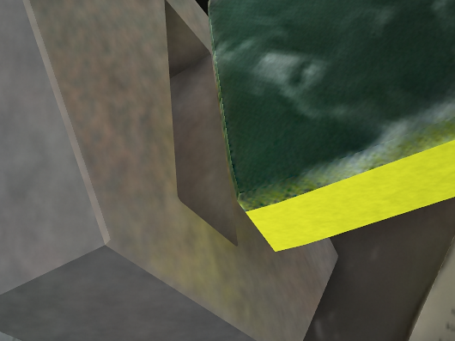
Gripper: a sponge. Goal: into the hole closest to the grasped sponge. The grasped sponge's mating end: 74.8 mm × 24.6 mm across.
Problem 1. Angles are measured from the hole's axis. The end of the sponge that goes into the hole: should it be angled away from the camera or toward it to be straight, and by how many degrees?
Away from the camera, 5°

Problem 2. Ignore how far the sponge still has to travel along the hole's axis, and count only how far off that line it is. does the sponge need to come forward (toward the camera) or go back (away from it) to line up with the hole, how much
back, 3.4 mm

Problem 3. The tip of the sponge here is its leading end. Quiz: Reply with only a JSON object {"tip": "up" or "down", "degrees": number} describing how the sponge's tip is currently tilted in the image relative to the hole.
{"tip": "up", "degrees": 5}

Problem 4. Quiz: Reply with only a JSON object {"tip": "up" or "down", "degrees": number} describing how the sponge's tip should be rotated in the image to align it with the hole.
{"tip": "down", "degrees": 5}

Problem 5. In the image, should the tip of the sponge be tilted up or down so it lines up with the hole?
down

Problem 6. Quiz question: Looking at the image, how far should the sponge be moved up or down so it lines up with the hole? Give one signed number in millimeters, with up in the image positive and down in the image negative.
+5.7 mm
